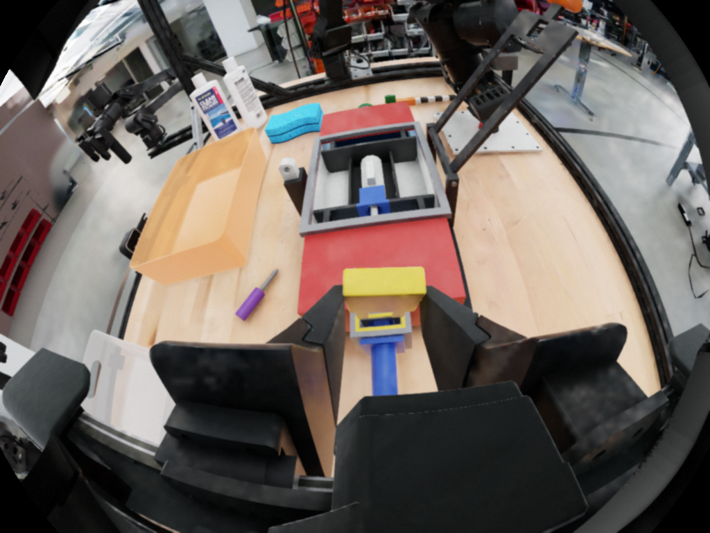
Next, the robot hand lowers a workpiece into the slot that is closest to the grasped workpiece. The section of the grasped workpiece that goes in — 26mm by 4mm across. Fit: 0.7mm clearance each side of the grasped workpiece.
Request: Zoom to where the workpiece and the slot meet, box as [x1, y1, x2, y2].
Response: [290, 200, 450, 360]
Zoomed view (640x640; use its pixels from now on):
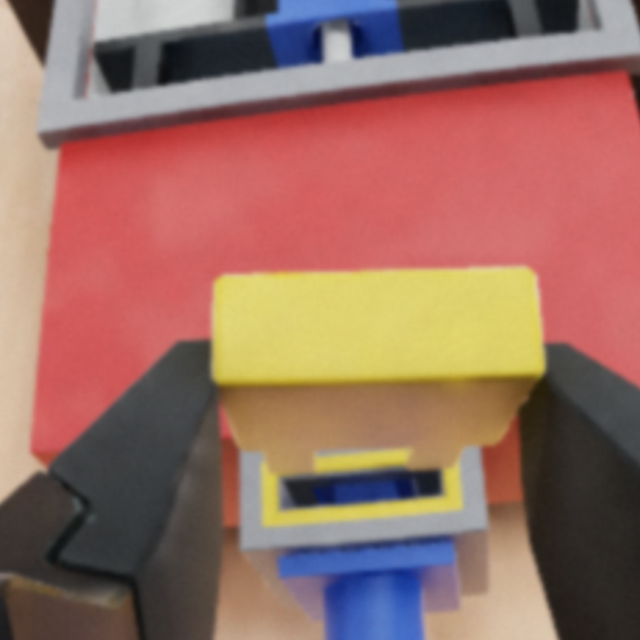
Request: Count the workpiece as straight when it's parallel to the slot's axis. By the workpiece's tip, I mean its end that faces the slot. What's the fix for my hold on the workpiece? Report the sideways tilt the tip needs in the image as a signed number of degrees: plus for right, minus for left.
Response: 5°
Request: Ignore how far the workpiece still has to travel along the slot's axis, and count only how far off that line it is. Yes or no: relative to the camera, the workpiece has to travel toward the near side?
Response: No
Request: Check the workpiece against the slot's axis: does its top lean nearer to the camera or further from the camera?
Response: nearer
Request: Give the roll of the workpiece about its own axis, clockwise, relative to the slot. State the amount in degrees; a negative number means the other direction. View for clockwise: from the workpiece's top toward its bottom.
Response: 2
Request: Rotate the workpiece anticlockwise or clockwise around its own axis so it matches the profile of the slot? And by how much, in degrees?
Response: anticlockwise, 2°
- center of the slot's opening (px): (360, 485)
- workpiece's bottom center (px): (360, 463)
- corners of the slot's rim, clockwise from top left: (277, 474), (442, 459), (445, 496), (278, 511)
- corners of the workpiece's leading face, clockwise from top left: (274, 456), (445, 452), (446, 469), (274, 473)
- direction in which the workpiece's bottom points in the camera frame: [0.06, 0.38, 0.92]
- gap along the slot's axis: 29.7 mm
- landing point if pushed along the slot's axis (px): (380, 525)
